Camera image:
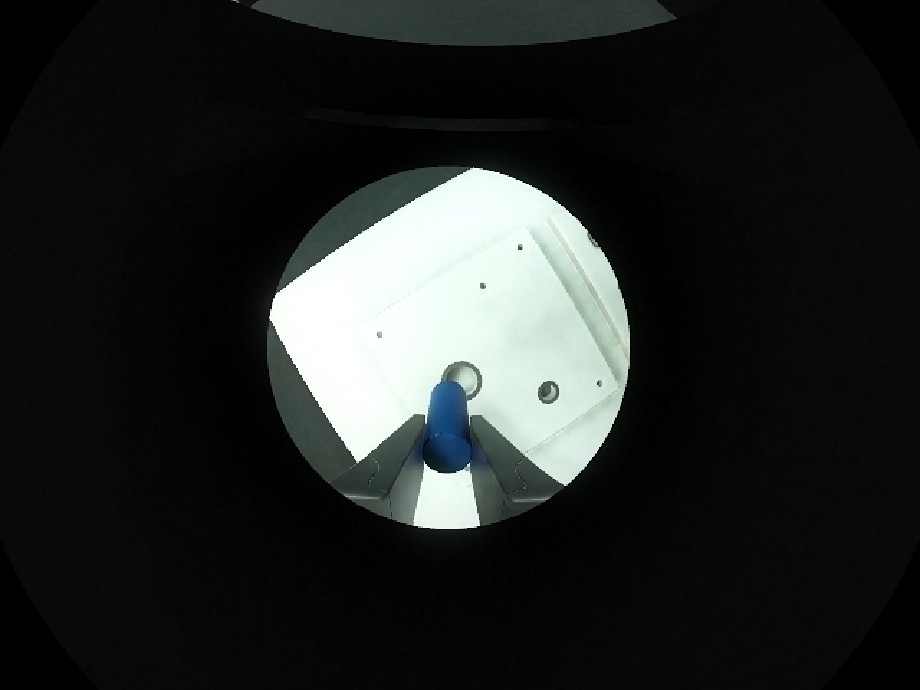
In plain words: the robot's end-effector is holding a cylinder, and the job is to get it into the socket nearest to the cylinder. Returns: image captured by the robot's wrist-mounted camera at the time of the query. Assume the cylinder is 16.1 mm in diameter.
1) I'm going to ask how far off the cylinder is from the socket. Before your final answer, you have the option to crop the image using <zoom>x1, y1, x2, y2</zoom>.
<zoom>360, 340, 510, 490</zoom>
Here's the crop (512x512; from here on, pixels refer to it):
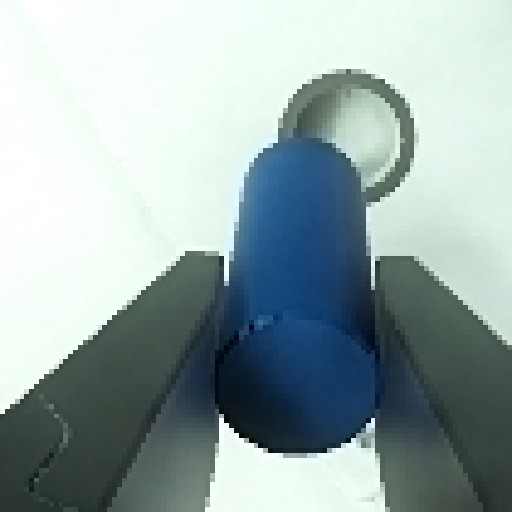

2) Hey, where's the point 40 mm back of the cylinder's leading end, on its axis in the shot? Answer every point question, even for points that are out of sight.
(298, 342)

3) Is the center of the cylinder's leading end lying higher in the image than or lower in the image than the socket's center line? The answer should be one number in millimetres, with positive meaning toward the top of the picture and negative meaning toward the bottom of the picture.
-2.3

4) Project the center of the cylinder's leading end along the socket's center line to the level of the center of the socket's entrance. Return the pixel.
(304, 154)

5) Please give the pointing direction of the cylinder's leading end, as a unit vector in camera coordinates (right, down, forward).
[-0.02, -0.23, 0.97]

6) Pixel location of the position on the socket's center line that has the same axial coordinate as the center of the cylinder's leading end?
(354, 175)

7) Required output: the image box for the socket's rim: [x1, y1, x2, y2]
[293, 86, 400, 193]

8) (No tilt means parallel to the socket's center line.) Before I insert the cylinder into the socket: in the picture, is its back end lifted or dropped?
Dropped

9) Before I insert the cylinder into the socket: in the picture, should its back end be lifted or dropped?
Lifted

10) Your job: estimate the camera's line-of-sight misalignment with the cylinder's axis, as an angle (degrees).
22.1 deg

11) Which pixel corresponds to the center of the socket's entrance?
(347, 139)

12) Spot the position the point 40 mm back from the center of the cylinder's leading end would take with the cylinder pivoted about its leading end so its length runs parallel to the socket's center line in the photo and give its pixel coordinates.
(298, 270)

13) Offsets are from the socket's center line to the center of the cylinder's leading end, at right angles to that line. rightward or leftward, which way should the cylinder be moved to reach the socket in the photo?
rightward

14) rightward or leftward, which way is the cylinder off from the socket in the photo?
leftward

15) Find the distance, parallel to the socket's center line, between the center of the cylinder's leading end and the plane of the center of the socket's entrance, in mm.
Unclear from nearly end-on: roughly 16 to 36 mm. A side view would settle it.

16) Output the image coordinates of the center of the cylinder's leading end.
(302, 192)
